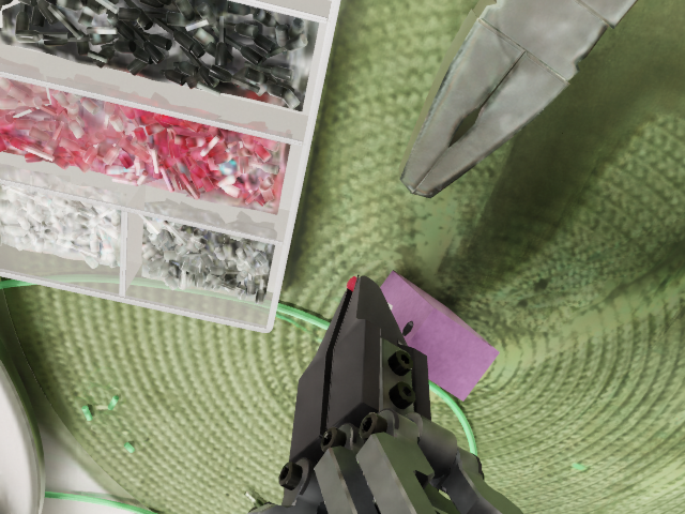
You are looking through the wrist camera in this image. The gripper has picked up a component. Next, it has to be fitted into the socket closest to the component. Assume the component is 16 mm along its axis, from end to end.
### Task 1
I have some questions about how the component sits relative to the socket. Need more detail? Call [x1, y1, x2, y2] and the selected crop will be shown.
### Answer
[330, 260, 440, 370]
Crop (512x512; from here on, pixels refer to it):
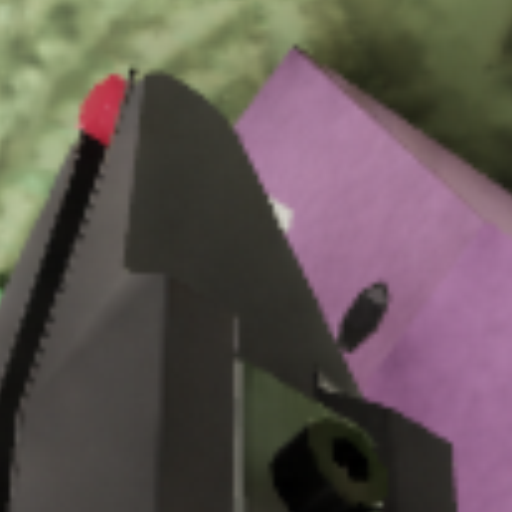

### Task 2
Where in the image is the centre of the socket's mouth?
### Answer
(363,316)

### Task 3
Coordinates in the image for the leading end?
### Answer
(281,229)

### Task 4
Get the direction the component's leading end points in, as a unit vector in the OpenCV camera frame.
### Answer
[0.78, 0.55, 0.29]

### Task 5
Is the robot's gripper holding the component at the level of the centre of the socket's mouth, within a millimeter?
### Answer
no

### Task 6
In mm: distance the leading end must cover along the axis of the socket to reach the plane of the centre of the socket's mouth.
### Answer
10 mm

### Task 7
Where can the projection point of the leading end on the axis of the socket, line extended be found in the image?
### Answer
(245,238)

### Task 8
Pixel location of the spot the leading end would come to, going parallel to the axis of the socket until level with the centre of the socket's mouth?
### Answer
(401,309)

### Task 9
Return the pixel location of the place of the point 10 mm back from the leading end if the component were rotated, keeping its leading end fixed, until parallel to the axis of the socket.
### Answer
(161,148)

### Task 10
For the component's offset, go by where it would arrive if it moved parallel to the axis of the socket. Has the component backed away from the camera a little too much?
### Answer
No
